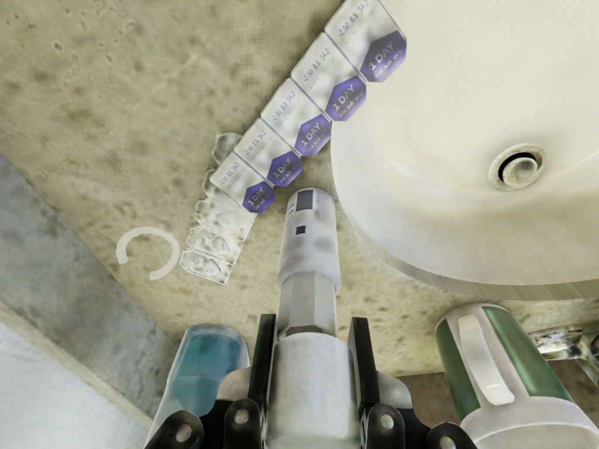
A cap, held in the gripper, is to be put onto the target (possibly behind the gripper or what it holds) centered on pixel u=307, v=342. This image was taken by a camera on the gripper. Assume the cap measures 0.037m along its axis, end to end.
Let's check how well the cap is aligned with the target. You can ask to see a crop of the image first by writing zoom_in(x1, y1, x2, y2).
zoom_in(230, 219, 460, 449)
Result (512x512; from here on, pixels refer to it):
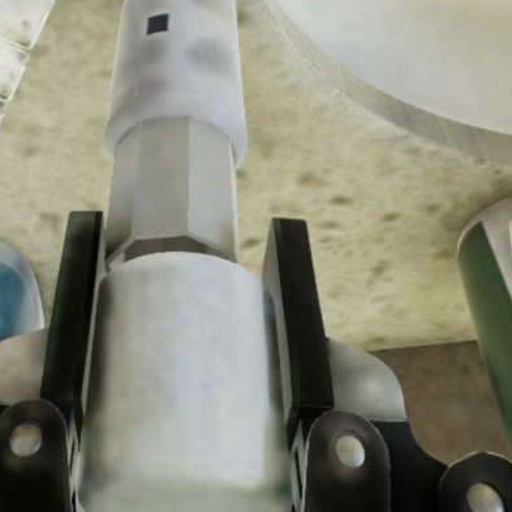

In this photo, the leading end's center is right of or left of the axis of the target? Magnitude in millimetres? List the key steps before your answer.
Leading end at (184, 298), target at (172, 274)
Gap along the axis ≈ 7.5 mm
Pushed straight on, it lands at (184, 264)
Its miss has a component of 12.1 px right
Scale that way ≈ 4.77 px/mm
Offset = 12.1 / 4.77 = 2.5 mm
So: Right, 2.5 mm

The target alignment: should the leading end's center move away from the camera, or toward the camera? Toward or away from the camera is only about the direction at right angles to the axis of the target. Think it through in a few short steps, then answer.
Leading end at (184, 298), target at (172, 274)
Gap along the axis ≈ 7.5 mm
Pushed straight on, it lands at (184, 264)
Its miss has a component of 10.0 px toward the camera
Scale that way ≈ 2.81 px/mm
Offset = 10.0 / 2.81 = 3.6 mm
So: Away

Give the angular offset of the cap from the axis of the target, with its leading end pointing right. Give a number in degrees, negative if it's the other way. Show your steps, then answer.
Leading end at (184, 298)
30 mm back along its center line: (180, 467)
If it were straight, that would be at (181, 466)
The difference has a component of 1.2 px left
At about 6.09 px/mm, that's 1.2 / 6.09 = 0.2 mm
Its back end leans asin(0.2 / 30) = 0° that way
So: 0
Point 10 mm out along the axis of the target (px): (170, 319)
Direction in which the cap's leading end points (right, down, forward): [0.05, -0.60, 0.80]
